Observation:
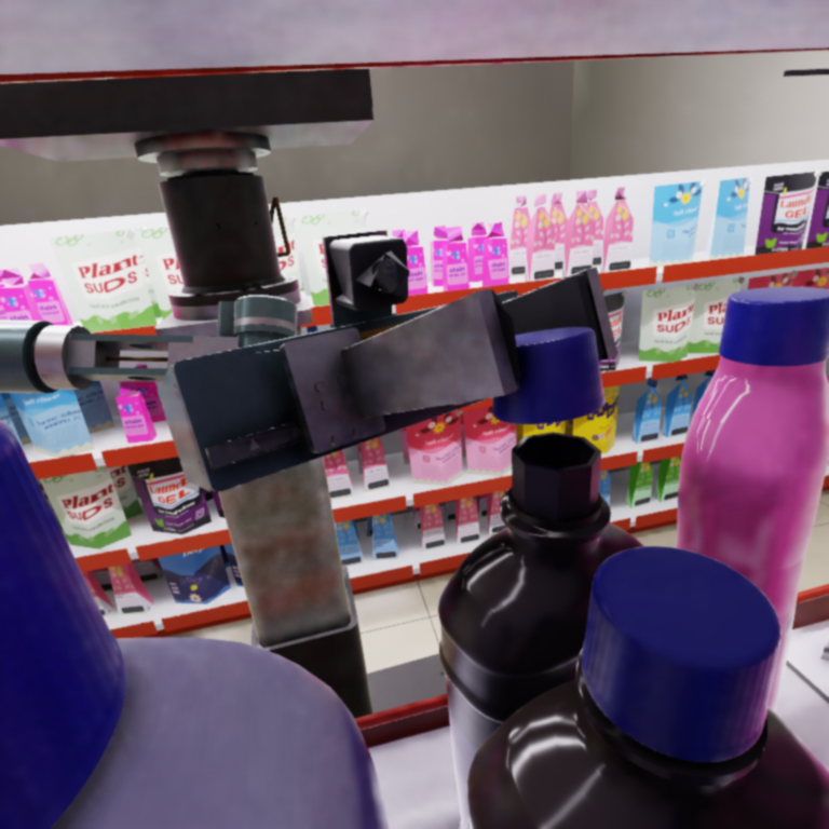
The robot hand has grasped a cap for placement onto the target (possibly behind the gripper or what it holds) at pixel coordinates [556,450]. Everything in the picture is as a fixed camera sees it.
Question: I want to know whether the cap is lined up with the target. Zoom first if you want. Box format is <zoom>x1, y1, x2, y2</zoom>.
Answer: <zoom>450, 280, 680, 510</zoom>
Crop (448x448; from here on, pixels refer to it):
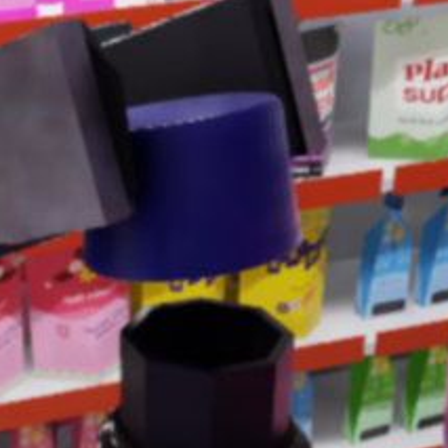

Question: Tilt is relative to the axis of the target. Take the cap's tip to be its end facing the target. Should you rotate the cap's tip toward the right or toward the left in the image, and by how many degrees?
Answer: Toward the left, 8°

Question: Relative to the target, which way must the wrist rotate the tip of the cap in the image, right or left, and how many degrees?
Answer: Left, 8 degrees

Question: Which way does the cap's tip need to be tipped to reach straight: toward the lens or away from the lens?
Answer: Away from the lens, by 7°.

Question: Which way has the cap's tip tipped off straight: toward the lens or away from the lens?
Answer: Toward the lens, by 7°.

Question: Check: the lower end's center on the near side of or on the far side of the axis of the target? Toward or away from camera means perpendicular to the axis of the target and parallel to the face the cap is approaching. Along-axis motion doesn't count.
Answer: far side

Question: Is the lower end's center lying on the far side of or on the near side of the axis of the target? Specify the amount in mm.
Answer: 1.7 mm to the far side
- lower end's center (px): (190, 250)
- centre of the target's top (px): (206, 333)
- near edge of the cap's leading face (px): (186, 281)
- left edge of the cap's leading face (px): (85, 261)
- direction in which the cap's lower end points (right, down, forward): [0.18, 0.96, 0.23]
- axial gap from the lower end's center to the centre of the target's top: 11.5 mm
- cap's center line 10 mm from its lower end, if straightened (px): (192, 180)
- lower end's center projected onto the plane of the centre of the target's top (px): (188, 326)
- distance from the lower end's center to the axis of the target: 3.0 mm
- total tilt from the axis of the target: 11 degrees
